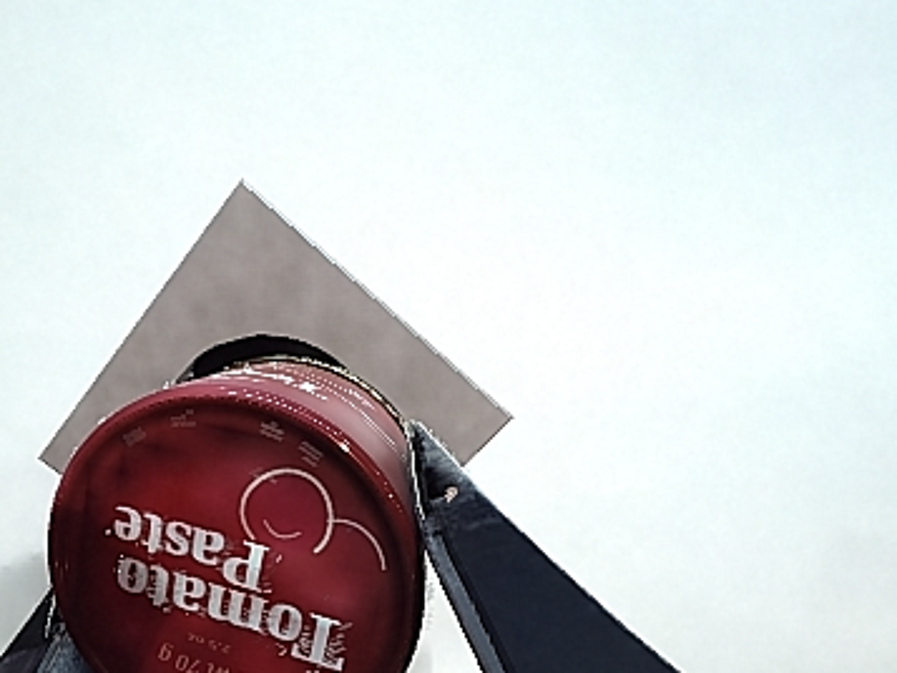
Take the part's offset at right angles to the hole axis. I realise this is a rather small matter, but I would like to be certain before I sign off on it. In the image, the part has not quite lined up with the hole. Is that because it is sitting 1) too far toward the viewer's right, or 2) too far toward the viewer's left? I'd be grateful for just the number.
1
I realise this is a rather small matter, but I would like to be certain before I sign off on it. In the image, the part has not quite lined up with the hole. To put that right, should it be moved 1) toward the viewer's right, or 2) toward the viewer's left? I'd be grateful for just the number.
2
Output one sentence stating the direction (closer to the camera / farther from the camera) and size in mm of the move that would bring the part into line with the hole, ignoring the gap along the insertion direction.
Move it 3.1 mm farther from the camera.
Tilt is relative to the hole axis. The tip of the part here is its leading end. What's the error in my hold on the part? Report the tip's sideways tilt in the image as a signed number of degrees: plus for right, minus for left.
10°
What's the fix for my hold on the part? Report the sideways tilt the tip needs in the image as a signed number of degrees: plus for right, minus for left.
-10°
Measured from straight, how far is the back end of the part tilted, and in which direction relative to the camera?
4°, toward the camera
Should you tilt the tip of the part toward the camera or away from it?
toward
